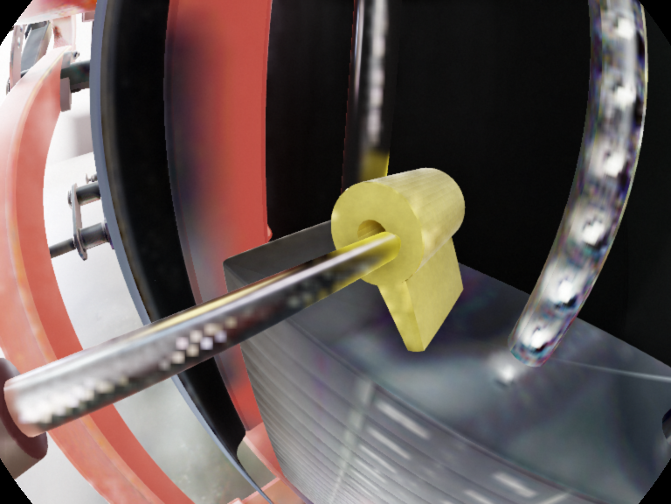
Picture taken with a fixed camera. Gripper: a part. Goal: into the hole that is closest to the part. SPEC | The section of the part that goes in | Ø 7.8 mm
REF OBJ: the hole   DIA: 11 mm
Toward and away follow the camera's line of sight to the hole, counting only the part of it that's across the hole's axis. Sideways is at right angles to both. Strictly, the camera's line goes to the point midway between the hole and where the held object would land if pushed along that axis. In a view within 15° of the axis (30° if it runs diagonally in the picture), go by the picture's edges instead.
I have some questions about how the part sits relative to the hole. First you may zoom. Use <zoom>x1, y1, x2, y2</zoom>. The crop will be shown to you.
<zoom>310, 190, 480, 360</zoom>
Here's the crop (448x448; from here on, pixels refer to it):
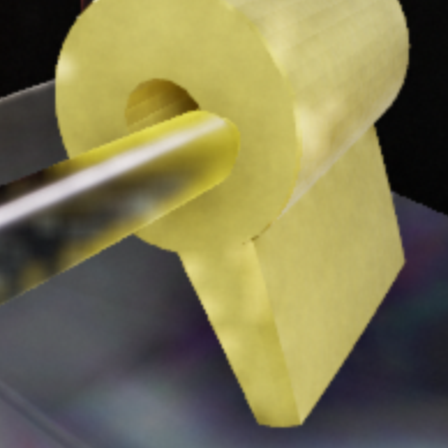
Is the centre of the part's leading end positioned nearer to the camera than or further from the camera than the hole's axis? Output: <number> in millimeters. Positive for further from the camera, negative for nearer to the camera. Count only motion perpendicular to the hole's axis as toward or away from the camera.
-7.2
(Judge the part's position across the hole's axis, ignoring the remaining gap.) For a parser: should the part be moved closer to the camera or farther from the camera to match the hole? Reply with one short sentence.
It should be moved farther from the camera.
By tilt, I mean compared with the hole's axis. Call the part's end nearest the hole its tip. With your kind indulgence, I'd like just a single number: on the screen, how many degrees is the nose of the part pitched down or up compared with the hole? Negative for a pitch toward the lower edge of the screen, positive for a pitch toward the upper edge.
-4°
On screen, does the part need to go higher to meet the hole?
Yes
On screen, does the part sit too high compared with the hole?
No
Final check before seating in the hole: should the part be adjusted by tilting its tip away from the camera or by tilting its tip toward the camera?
It should be adjusted by tilting its tip 3° toward the camera.
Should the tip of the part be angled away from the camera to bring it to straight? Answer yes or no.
no
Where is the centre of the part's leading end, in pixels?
[224, 137]
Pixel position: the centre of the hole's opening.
[164, 124]
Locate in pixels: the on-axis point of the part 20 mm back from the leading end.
[116, 189]
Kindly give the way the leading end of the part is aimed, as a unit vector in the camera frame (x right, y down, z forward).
[0.64, -0.26, 0.72]
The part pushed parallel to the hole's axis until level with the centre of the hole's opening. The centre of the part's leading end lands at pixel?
[229, 133]
